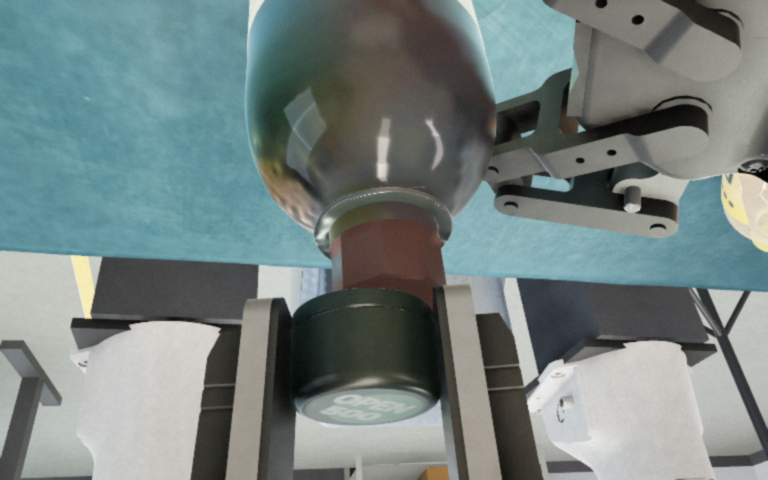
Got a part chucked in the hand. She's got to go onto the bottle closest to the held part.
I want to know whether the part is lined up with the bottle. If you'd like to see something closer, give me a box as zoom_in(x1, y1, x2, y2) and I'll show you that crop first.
zoom_in(180, 150, 510, 480)
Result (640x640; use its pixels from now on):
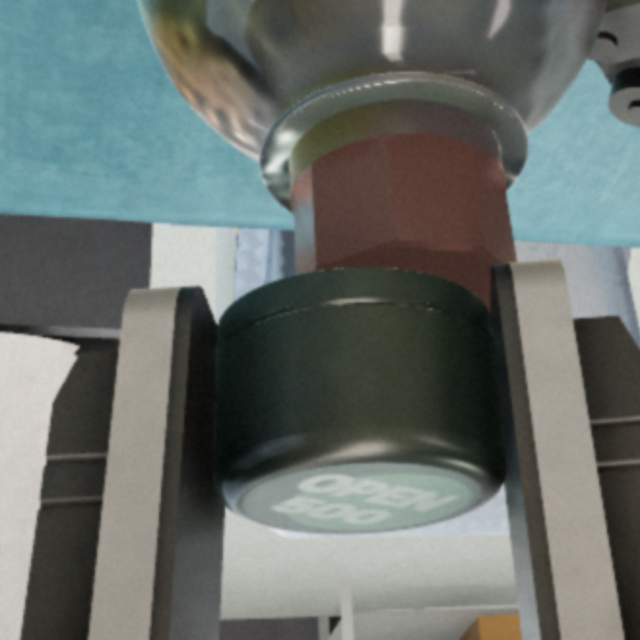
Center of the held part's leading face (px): (354, 327)
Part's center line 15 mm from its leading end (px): (359, 462)
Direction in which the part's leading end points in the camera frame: [-0.05, -0.85, 0.52]
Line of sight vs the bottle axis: 62°
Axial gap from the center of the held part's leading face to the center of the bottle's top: 3.3 mm
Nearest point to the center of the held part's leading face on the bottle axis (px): (410, 322)
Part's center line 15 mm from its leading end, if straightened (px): (363, 460)
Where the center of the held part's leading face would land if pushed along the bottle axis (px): (352, 301)

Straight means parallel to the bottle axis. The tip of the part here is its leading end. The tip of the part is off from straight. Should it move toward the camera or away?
away

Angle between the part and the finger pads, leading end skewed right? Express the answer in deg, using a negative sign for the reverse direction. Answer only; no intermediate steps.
0
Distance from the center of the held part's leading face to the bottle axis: 6.1 mm
